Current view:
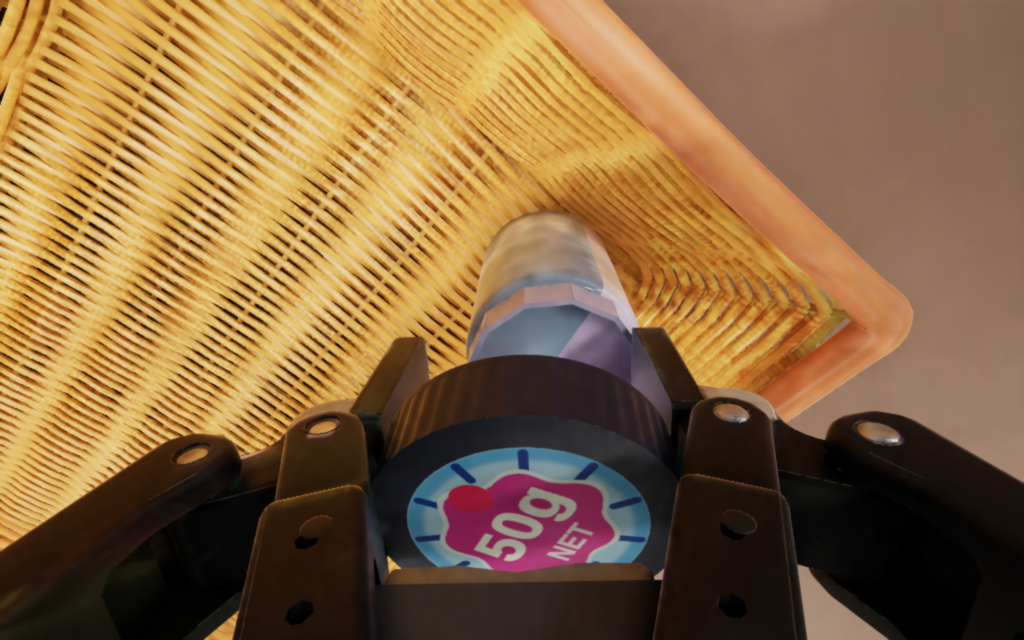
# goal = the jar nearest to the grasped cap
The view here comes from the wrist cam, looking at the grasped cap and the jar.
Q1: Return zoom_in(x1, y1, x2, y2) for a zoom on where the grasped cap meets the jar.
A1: zoom_in(220, 40, 820, 640)
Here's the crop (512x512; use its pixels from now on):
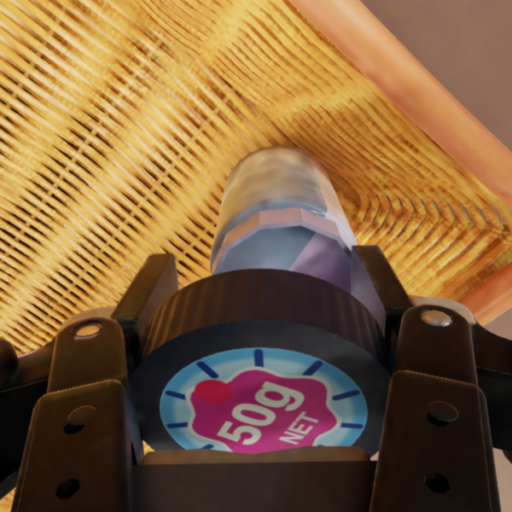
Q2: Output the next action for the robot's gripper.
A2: Tilt the grasped cap's tail end 7° closer to the camera, pivoting on its leading end. Move the grasped cap 6.7 mm right and 6.5 mm farther from the camera. Then slide it straight on.
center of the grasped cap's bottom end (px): [262, 361]
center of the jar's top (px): [286, 290]
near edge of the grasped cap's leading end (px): [255, 266]
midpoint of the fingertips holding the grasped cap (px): [267, 280]
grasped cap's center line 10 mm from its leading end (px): [261, 401]
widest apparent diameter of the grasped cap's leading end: 242 px
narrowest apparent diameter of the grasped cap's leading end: 163 px
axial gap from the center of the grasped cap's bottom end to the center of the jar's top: 36.8 mm
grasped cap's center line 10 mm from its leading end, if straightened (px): [262, 397]
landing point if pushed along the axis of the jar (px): [262, 272]
